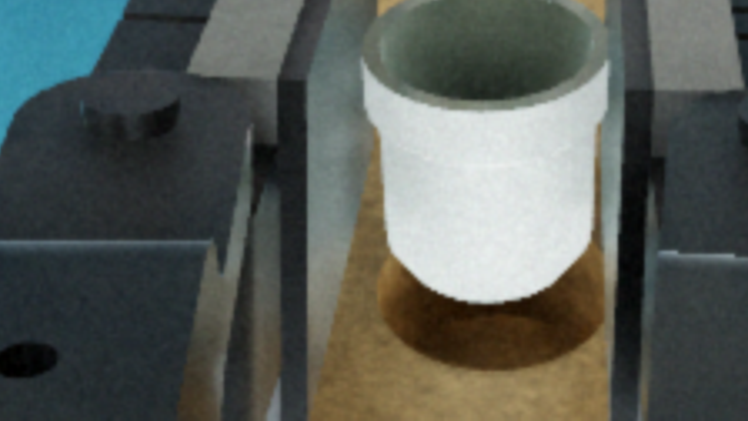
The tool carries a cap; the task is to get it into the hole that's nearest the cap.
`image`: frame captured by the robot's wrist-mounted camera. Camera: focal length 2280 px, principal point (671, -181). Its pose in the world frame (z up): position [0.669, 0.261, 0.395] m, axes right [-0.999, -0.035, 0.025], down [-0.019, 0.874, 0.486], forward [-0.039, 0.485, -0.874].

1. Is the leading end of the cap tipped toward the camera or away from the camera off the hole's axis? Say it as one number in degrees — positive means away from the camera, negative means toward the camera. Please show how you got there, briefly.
If it were straight, the cap would be seen about 50° from end-on
It's seen about 54° from end-on
Its tail end leans 54 - 50 = 4° away from the camera, so its leading end points toward the camera
=> -4
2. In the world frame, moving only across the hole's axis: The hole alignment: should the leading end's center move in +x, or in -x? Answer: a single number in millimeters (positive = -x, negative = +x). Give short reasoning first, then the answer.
Move right ≈ 0.4 mm, along [-1.00, 0.00, -0.05]
Move away from the camera ≈ -2.3 mm, along [0.05, 0.00, -1.00]
x: 0.4 × -1.0 + -2.3 × 0.05 = -0.5 mm
=> 0.5
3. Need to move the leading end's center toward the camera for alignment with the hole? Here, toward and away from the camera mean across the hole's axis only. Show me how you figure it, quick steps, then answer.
Leading end at (489, 249), hole at (496, 286)
Gap along the axis ≈ 1.4 mm
Pushed straight in, it lands at (489, 264)
Its miss has a component of 21.8 px away from the camera
Scale that way ≈ 9.4 px/mm
Offset = 21.8 / 9.4 = 2.3 mm
=> Yes
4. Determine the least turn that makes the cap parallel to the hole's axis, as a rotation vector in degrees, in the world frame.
[-4, 0, 0]
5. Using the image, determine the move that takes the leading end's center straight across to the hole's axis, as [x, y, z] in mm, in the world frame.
[-0.5, 0.0, 2.3]
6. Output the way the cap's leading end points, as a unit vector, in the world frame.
[-0.01, 1.00, 0.07]
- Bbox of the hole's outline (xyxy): [376, 209, 614, 371]
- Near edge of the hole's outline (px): (496, 371)
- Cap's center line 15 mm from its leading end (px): (488, 66)
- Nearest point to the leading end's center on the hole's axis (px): (496, 271)
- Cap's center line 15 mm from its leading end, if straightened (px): (489, 75)
